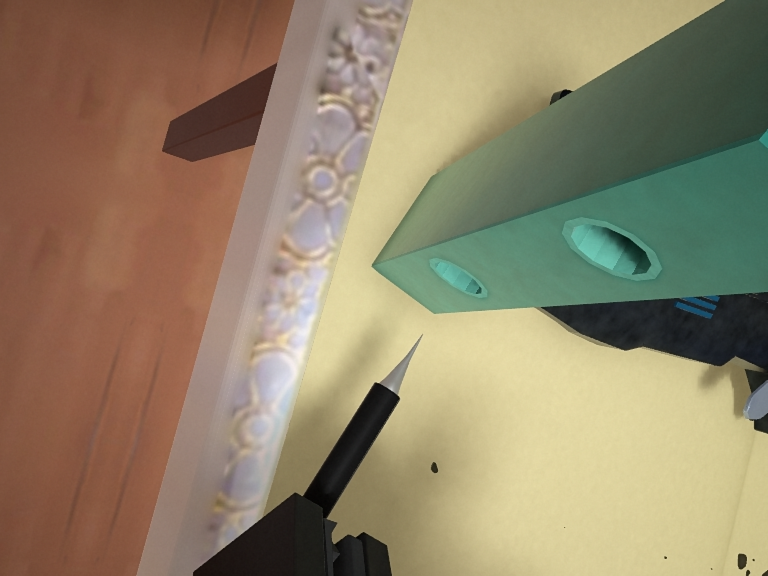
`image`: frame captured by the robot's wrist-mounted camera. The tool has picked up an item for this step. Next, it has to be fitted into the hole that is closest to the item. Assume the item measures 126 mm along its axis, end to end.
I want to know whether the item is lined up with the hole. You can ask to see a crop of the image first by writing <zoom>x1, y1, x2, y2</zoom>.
<zoom>280, 190, 560, 470</zoom>
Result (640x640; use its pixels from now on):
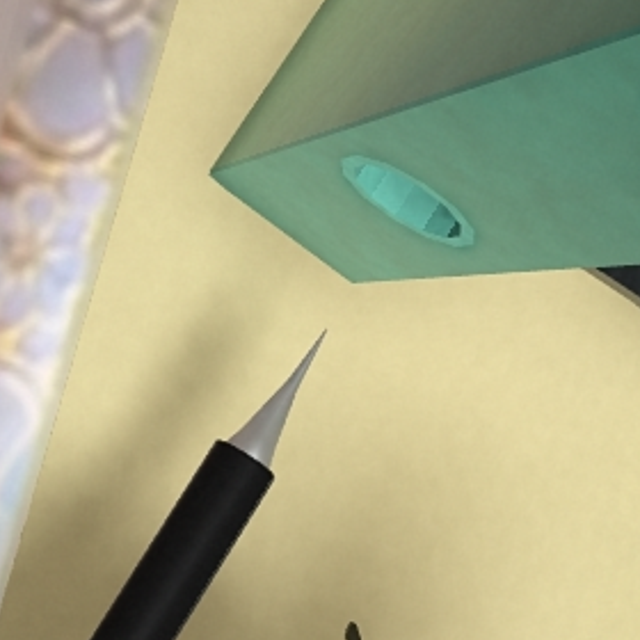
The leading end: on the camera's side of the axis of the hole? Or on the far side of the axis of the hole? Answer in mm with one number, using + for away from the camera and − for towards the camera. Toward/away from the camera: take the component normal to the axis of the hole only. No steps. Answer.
-3.1
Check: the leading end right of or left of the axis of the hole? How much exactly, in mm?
0.0 mm
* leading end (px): [327, 328]
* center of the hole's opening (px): [407, 201]
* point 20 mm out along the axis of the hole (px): [298, 374]
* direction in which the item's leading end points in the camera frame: [0.53, -0.81, 0.23]
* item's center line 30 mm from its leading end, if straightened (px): [148, 610]
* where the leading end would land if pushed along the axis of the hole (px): [412, 193]
